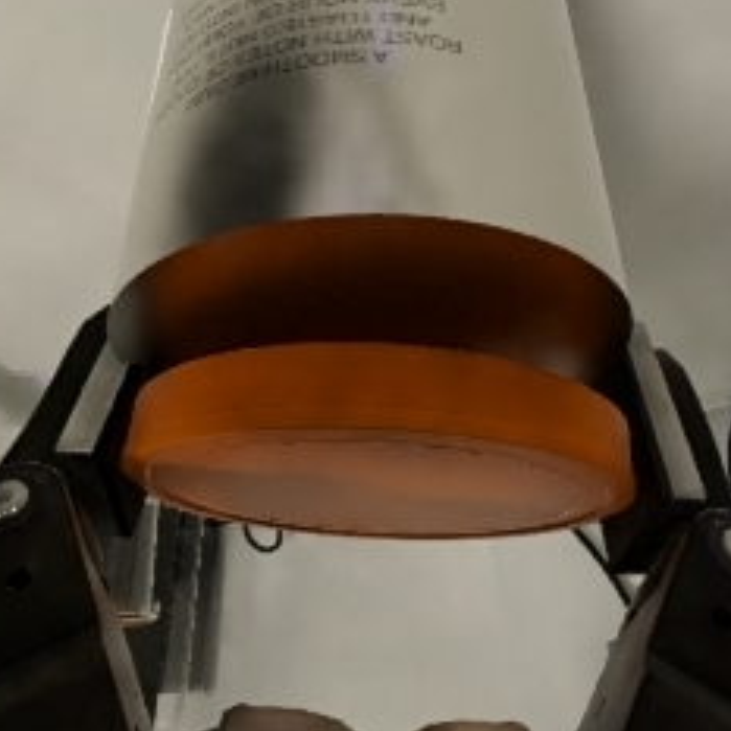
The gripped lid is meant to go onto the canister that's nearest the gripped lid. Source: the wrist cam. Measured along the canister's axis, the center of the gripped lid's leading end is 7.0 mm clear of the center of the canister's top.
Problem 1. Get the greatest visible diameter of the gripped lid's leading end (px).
492 px
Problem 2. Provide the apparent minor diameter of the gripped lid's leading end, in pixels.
148 px
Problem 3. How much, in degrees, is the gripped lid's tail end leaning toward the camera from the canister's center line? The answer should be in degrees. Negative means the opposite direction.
0
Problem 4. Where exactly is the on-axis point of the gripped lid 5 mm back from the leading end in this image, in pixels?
[380, 471]
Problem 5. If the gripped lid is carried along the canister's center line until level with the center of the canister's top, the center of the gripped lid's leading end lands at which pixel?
[382, 399]
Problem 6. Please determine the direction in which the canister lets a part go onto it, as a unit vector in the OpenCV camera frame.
[-0.03, -0.89, 0.46]
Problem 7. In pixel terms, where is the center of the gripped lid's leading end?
[382, 440]
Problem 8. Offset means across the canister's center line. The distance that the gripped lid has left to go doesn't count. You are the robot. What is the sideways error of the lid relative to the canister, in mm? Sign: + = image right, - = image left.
+1.0 mm
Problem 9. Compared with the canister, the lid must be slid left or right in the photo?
Left
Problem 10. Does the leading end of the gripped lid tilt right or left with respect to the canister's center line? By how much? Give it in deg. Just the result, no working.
right, 4 degrees
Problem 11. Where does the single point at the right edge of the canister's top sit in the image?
[620, 357]
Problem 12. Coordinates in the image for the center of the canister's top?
[375, 361]
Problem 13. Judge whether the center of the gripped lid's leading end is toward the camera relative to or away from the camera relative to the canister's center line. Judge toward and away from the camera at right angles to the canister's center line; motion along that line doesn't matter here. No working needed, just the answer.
away
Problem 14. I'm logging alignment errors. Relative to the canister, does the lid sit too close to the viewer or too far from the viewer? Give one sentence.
It sits too far from the viewer.
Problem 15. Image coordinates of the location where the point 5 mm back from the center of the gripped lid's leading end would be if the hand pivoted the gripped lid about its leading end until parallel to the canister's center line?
[383, 471]
